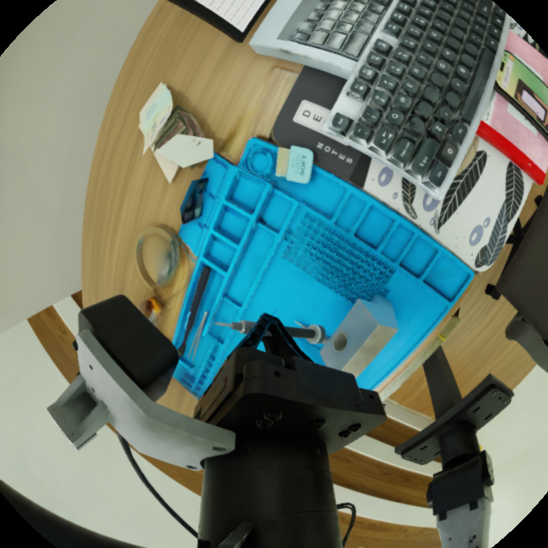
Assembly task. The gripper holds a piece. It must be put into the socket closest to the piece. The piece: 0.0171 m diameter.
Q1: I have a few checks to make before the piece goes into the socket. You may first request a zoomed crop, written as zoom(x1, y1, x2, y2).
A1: zoom(260, 280, 370, 390)
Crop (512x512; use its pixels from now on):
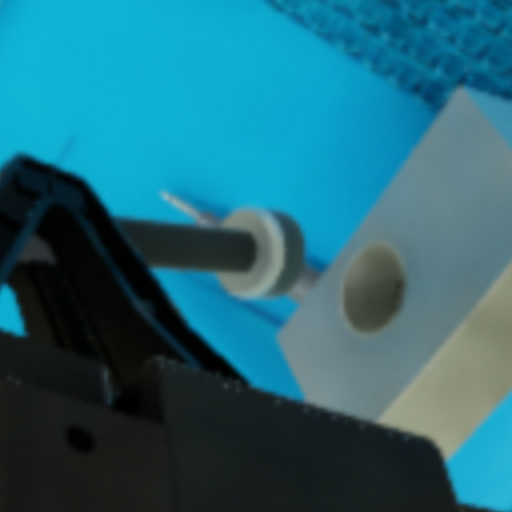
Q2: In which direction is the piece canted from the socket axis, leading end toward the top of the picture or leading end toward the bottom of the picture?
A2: Up
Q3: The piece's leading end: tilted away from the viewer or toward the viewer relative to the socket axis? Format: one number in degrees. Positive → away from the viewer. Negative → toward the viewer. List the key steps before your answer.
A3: If it were straight, the piece would be seen about 54° from end-on
It's seen about 44° from end-on
Its rear end leans 54 - 44 = 10° toward the viewer, so its leading end points away from the viewer
Final answer: 10
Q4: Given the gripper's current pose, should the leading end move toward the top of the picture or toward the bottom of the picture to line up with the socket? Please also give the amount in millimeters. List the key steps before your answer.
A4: Leading end at (275,254), socket at (372,289)
Gap along the axis ≈ 29.3 mm
Pushed straight in, it lands at (386,276)
Its miss has a component of 15.1 px toward the top of the picture
Scale that way ≈ 4.85 px/mm
Offset = 15.1 / 4.85 = 3.1 mm
Final answer: 3.1 mm down
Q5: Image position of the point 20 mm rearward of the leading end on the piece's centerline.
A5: (197,248)
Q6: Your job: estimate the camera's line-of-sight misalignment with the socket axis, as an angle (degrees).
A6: 49
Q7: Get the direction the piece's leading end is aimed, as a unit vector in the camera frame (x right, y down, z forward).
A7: [0.81, 0.22, 0.55]
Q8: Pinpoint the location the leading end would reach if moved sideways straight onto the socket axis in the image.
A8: (260,268)
